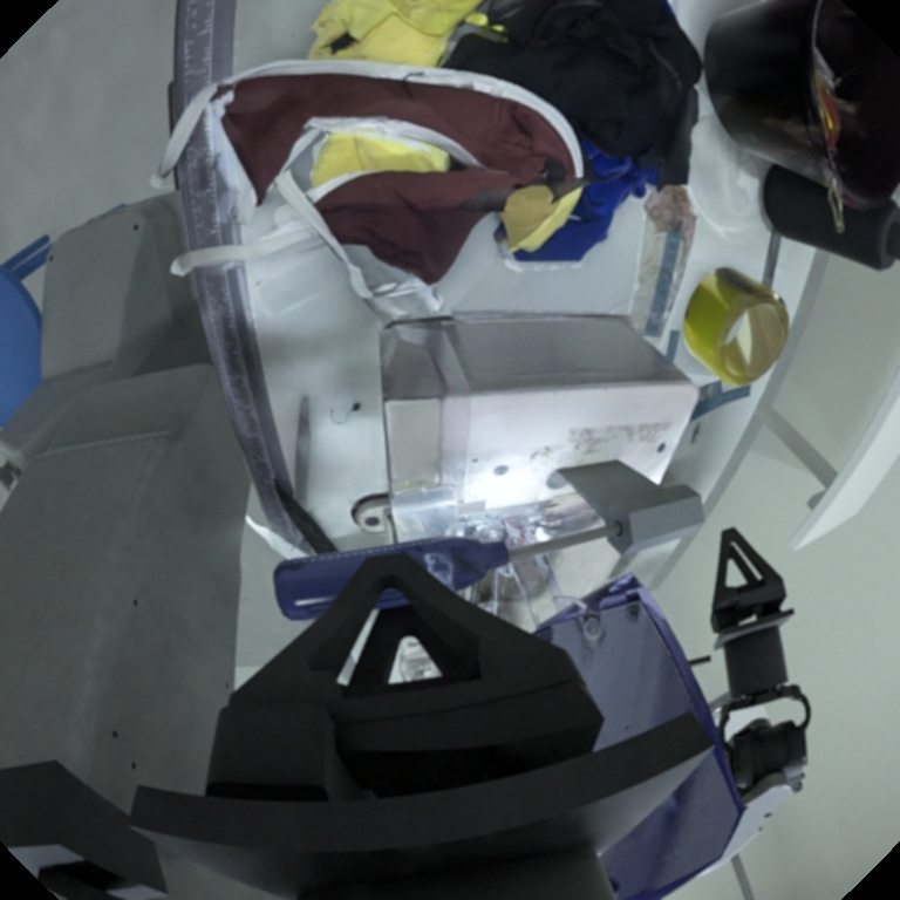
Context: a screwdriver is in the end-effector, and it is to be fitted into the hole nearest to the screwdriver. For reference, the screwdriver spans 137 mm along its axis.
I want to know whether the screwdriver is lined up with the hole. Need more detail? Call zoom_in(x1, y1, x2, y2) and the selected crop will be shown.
zoom_in(550, 490, 670, 610)
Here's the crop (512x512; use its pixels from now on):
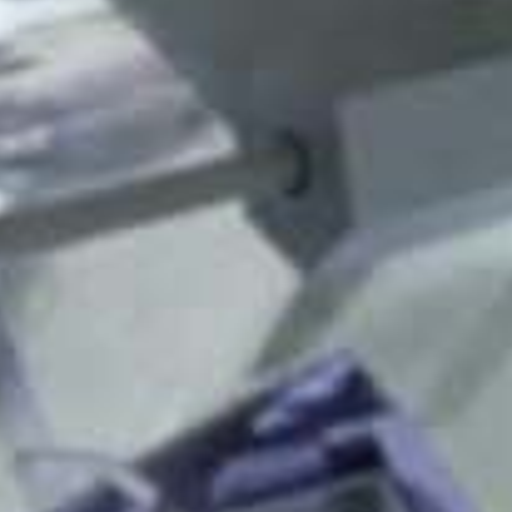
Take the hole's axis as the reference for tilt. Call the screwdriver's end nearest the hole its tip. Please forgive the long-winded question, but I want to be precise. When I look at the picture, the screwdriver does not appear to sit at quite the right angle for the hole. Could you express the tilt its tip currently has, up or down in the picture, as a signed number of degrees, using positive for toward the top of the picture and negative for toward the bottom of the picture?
+2°
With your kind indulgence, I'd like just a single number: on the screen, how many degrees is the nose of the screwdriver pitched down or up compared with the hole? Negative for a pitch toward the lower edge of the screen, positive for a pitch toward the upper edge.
+2°
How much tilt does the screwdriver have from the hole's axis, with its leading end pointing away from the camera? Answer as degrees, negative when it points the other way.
2
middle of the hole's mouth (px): [288, 162]
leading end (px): [288, 161]
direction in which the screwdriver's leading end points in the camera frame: [0.96, -0.14, 0.23]
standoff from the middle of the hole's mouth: 1 mm
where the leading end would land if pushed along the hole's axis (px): [300, 158]
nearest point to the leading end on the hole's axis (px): [277, 165]
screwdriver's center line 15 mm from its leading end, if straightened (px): [162, 192]
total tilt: 3 deg
